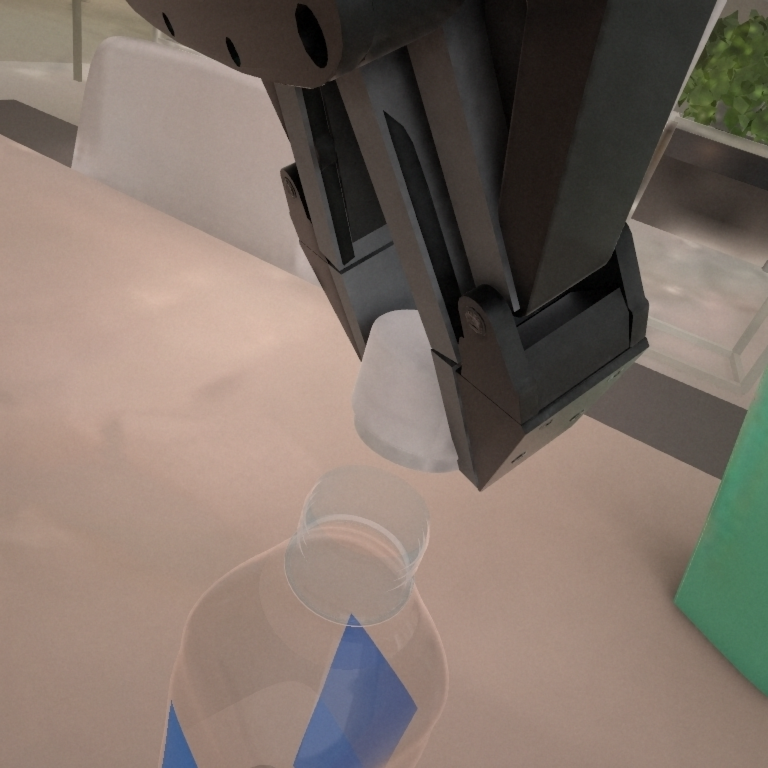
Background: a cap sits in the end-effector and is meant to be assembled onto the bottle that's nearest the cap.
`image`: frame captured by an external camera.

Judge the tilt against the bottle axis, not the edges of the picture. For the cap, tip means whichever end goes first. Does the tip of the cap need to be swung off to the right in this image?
No.
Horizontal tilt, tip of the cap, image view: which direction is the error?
Right
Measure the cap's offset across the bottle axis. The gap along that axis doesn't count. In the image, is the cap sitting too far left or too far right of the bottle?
Right
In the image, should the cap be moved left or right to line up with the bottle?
Left
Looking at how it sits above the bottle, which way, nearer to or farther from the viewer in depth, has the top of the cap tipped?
Away from the viewer
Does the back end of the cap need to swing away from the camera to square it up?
No
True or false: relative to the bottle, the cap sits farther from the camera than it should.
True
